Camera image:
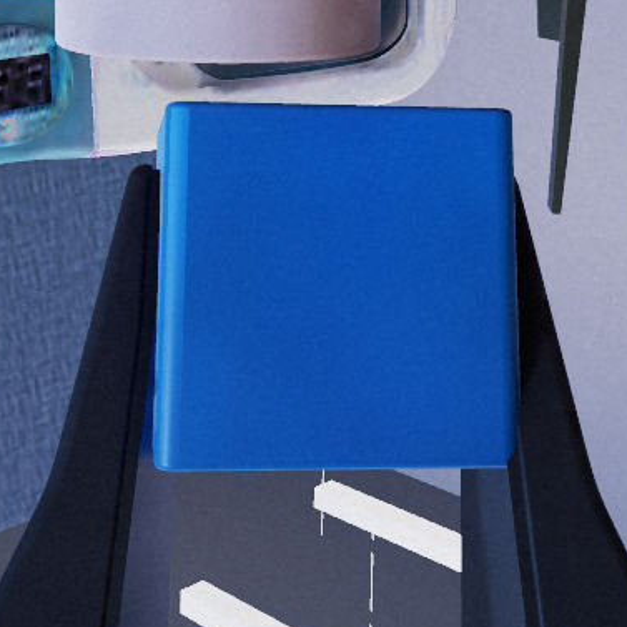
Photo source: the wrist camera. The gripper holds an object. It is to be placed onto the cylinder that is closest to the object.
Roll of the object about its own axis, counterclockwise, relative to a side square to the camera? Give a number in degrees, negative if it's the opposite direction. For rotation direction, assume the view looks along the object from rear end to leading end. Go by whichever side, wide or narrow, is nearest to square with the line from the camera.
-8

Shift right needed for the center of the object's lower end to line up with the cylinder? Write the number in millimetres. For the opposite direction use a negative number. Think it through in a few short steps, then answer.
Leading end at (319, 121), cylinder at (218, 44)
Gap along the axis ≈ 7.3 mm
Pushed straight on, it lands at (321, 42)
Its miss has a component of 102.6 px right
Scale that way ≈ 11.14 px/mm
Offset = 102.6 / 11.14 = 9.2 mm
Answer: -9.2

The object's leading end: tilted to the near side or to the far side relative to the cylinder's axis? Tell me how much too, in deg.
Far side, 15°

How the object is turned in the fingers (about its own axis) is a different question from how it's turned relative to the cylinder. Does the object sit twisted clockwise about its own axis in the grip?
Yes
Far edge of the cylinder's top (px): (224, 27)
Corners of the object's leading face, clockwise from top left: (164, 99), (518, 108), (440, 138), (157, 132)
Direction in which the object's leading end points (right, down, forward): [0.01, -0.99, 0.14]
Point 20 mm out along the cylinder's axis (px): (216, 263)
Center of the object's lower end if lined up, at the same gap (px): (218, 125)
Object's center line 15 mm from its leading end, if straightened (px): (317, 280)
